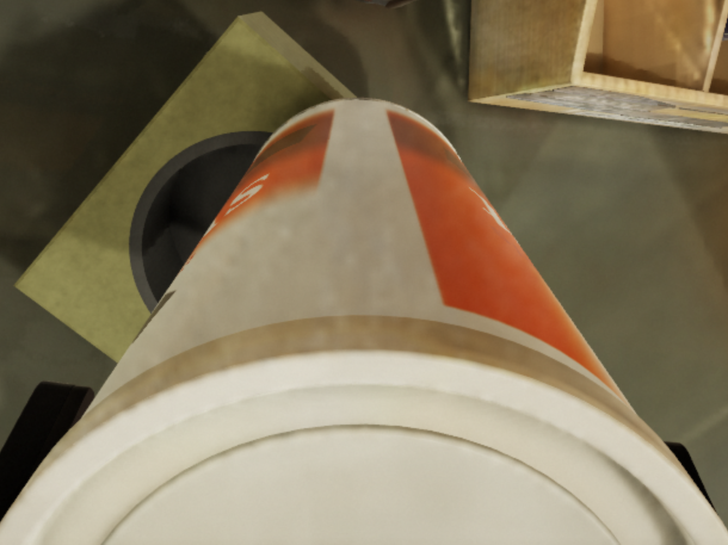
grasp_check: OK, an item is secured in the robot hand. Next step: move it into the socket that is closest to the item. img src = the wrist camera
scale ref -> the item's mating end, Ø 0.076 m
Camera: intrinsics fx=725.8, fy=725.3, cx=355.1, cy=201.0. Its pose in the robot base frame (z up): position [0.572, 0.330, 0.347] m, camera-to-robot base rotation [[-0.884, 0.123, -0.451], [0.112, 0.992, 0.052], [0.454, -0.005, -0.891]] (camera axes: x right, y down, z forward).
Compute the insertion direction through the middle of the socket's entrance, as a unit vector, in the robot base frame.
[-0.46, -0.23, -0.86]
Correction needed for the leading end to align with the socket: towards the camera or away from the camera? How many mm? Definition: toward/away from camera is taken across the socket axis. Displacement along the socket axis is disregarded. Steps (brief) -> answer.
Leading end at (357, 211), socket at (256, 256)
Gap along the axis ≈ 2.5 mm
Pushed straight in, it lands at (357, 209)
Its miss has a component of 63.3 px towards the camera
Scale that way ≈ 2.79 px/mm
Offset = 63.3 / 2.79 = 22.7 mm
Final answer: 22.7 mm away
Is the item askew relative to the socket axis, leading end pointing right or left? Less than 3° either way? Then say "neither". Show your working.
Leading end at (357, 211)
50 mm back along its center line: (357, 262)
If it were straight, that would be at (359, 266)
The difference has a component of 2.2 px left
At about 3.75 px/mm, that's 2.2 / 3.75 = 0.6 mm
Its tail end leans asin(0.6 / 50) = 1° that way, so its leading end points right
Final answer: neither
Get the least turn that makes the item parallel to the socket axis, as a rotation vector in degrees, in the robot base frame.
[-1, 0, 1]
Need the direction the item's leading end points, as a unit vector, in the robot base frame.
[-0.47, -0.20, -0.86]
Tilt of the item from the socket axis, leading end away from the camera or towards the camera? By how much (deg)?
1° away
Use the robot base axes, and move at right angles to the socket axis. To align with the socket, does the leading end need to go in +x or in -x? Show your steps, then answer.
Move right ≈ -30.8 mm, along [-0.87, 0.29, 0.39]
Move away from the camera ≈ 22.7 mm, along [0.16, 0.93, -0.33]
x: -30.8 × -0.87 + 22.7 × 0.16 = 30.4 mm
Final answer: +x
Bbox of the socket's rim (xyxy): [142, 144, 370, 358]
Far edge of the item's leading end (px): (336, 315)
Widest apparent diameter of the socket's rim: 229 px
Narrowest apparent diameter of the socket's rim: 212 px
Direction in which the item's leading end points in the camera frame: [0.00, -0.26, 0.97]
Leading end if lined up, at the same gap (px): (255, 258)
